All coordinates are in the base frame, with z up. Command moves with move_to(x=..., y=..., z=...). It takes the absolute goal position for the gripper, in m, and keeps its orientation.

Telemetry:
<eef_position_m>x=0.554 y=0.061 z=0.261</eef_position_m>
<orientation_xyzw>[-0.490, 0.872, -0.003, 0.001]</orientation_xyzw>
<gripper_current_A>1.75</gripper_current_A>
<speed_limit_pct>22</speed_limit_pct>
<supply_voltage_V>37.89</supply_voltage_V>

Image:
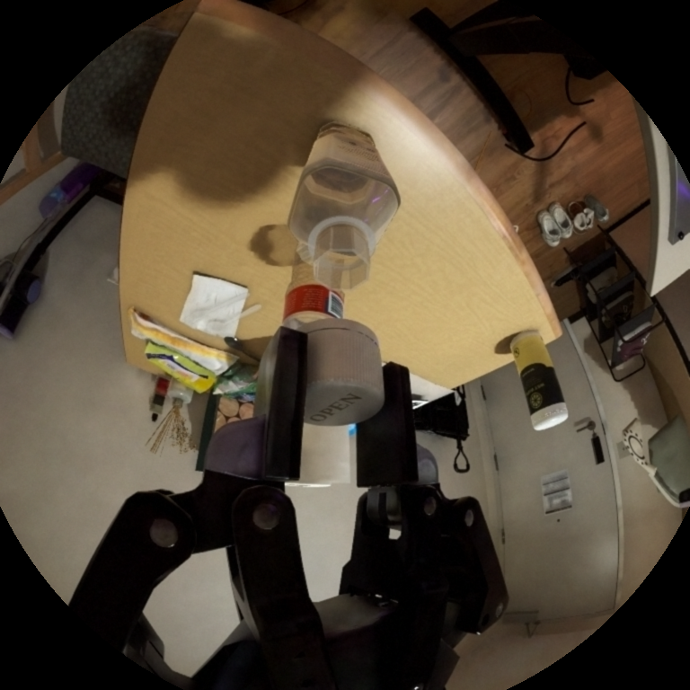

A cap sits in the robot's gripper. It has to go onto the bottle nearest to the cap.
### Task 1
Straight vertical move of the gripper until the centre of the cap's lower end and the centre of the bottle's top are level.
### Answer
move_to(x=0.554, y=0.061, z=0.221)
